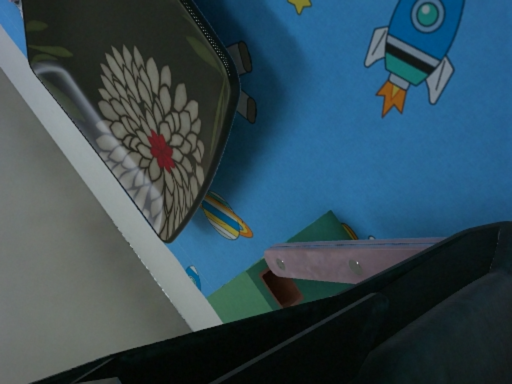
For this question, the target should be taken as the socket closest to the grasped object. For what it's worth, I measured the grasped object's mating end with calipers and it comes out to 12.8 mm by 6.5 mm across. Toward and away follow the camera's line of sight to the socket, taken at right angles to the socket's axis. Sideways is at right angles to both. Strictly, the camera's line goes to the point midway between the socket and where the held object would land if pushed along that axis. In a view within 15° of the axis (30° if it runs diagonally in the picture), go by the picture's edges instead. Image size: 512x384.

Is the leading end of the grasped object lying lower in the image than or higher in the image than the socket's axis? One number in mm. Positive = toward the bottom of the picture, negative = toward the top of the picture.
-11.6
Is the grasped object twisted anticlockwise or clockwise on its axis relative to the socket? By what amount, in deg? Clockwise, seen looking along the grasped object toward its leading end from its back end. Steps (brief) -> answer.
Across its leading end, its midline runs from (267, 250) to (277, 269)
Matched to the socket, that would run from (267, 250) to (277, 269)
So it's rolled about 0°
So: 0°
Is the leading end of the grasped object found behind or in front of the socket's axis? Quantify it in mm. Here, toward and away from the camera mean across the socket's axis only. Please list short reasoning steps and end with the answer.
Leading end at (272, 259), socket at (281, 286)
Gap along the axis ≈ 8.9 mm
Pushed straight in, it lands at (263, 265)
Its miss has a component of 5.4 px toward the viewer
Scale that way ≈ 2.02 px/mm
Offset = 5.4 / 2.02 = 2.7 mm
So: In front, 2.7 mm
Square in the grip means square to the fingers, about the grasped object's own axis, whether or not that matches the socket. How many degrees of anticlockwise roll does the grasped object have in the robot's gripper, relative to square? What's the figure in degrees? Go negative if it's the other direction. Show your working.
Across its leading end, its midline runs from (267, 250) to (277, 269)
Square in the fingers, that would run from (266, 250) to (277, 268)
So it's rolled about 2° clockwise
So: -2
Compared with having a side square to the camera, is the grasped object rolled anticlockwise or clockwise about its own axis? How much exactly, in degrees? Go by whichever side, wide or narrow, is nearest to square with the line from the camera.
Anticlockwise, 32°
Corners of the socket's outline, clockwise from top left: (261, 276), (278, 263), (301, 296), (284, 310)
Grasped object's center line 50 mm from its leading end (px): (346, 261)
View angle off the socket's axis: 29°
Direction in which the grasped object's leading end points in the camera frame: [-0.45, 0.12, 0.89]
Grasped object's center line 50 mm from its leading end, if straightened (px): (335, 218)
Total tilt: 16°
